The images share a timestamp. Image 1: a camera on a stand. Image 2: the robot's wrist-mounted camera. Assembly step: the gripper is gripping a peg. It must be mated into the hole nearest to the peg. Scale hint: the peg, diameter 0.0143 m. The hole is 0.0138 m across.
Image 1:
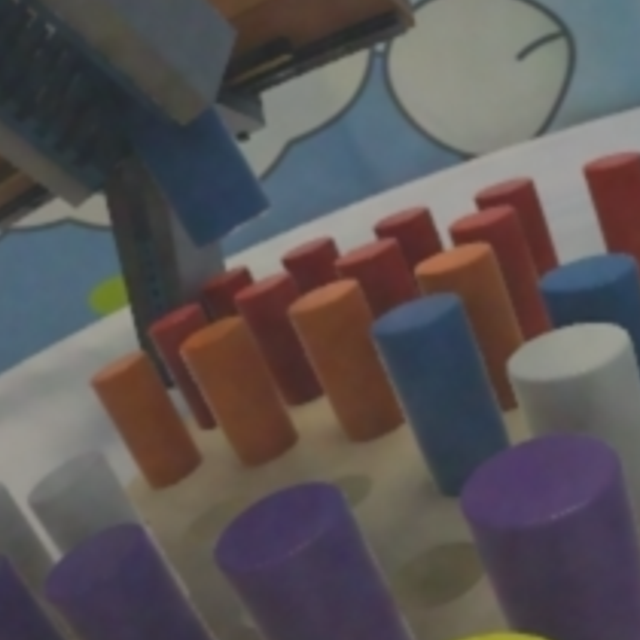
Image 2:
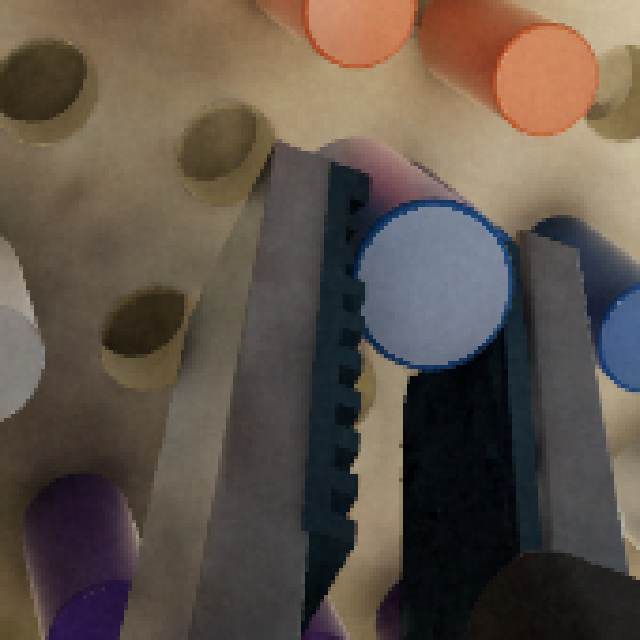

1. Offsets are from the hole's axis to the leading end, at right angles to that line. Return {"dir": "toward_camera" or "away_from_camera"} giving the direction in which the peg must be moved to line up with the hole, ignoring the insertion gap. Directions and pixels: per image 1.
{"dir": "toward_camera"}

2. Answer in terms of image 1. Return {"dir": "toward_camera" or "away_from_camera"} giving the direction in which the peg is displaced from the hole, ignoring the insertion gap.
{"dir": "away_from_camera"}

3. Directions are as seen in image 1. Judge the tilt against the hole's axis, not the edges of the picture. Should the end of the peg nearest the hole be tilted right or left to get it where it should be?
left

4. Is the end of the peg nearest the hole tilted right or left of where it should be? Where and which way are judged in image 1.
right

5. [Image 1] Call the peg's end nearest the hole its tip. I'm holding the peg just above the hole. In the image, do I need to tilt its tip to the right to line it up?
No

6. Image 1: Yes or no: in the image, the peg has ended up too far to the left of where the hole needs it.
No

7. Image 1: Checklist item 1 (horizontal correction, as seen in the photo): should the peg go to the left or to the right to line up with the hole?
Left

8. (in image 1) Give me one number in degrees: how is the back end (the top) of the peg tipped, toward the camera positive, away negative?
-8°

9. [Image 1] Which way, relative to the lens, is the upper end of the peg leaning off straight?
Away from the lens

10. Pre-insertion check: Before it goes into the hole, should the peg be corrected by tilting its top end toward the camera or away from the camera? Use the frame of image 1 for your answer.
Its top end should be tilted 8° toward the camera.
